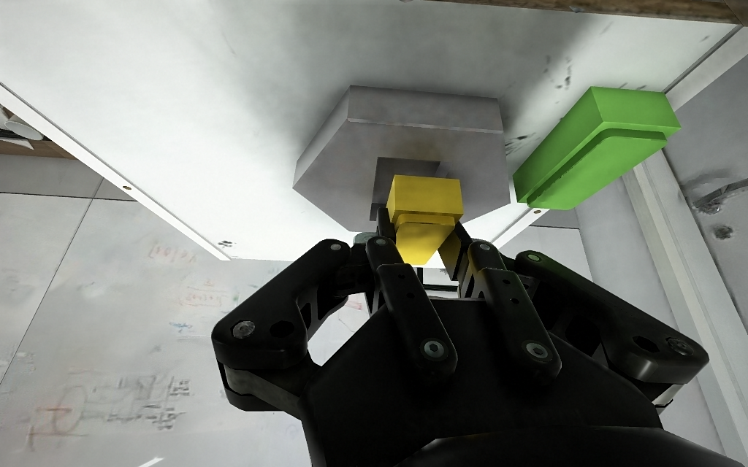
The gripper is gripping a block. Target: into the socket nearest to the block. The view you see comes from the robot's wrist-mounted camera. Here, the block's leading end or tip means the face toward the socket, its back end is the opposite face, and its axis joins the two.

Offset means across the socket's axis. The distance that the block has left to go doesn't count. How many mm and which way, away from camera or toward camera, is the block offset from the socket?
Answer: 3.0 mm away from the camera.

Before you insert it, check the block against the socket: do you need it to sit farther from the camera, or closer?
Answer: Closer

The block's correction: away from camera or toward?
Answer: Toward the camera.

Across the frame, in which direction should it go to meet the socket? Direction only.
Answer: left

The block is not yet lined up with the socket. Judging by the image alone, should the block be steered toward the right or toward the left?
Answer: Toward the left

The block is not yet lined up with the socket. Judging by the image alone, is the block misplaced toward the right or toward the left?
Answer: Toward the right
